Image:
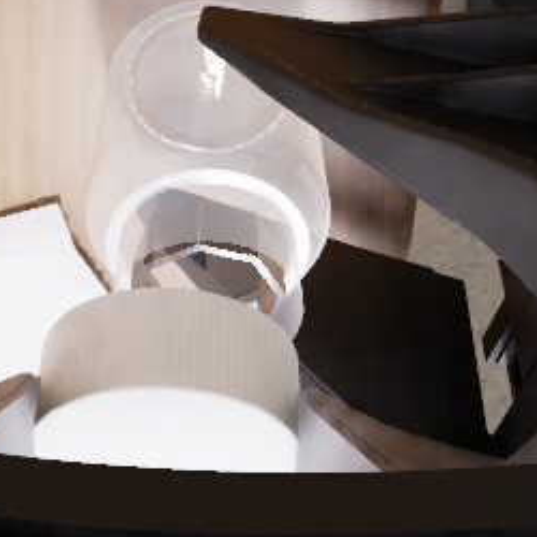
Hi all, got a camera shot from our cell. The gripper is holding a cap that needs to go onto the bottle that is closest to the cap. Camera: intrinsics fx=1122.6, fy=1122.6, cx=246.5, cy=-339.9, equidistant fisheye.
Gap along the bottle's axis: 25 mm
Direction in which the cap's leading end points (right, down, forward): [-0.01, -0.29, 0.96]
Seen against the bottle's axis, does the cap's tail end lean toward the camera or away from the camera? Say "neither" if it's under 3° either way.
Away
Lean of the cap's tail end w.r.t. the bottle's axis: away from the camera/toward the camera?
Away
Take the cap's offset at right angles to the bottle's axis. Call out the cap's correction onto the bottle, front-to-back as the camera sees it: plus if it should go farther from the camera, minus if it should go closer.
+9 mm
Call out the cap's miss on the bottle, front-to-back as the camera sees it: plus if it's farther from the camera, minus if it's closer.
-9 mm
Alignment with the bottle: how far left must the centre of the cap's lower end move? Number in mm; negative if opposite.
-5
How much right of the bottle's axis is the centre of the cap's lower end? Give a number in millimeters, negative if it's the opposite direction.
-5
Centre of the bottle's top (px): [206, 302]
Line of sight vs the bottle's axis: 41°
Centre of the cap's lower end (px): [169, 365]
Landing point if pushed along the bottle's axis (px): [175, 261]
